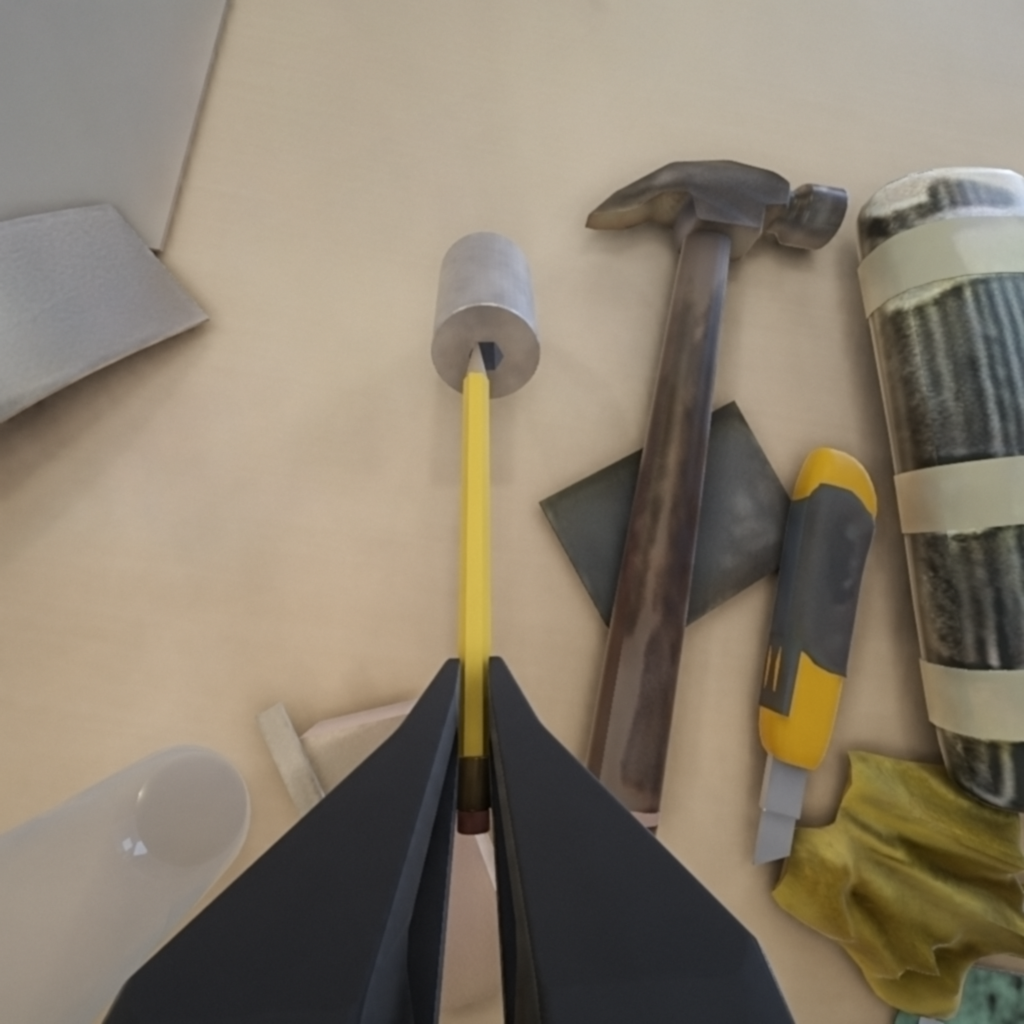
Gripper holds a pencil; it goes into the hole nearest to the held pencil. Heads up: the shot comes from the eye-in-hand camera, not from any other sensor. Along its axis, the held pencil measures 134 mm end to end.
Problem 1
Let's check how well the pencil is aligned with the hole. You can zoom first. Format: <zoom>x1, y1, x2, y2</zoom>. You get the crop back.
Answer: <zoom>390, 260, 540, 410</zoom>
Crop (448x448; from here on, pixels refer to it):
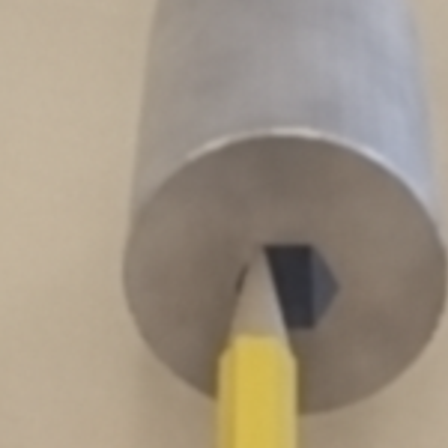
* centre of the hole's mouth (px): (287, 288)
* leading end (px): (258, 243)
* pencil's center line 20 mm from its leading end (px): (257, 389)
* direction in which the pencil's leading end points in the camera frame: [-0.03, -0.91, 0.41]
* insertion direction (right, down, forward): [-0.04, -0.80, 0.60]
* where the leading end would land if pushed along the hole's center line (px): (258, 232)
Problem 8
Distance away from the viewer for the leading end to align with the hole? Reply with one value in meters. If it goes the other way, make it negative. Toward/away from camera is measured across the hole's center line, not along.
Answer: 0.0070
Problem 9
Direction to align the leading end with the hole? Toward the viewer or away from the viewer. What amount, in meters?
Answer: away, 0.0070 m
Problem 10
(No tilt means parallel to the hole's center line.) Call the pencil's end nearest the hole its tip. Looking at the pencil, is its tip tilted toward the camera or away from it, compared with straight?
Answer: toward
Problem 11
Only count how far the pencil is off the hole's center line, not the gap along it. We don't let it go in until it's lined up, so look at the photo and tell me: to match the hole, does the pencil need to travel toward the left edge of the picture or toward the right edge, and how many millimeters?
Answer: Toward the right edge, 3.3 mm
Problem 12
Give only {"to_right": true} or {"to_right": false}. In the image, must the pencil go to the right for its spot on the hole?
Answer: {"to_right": true}
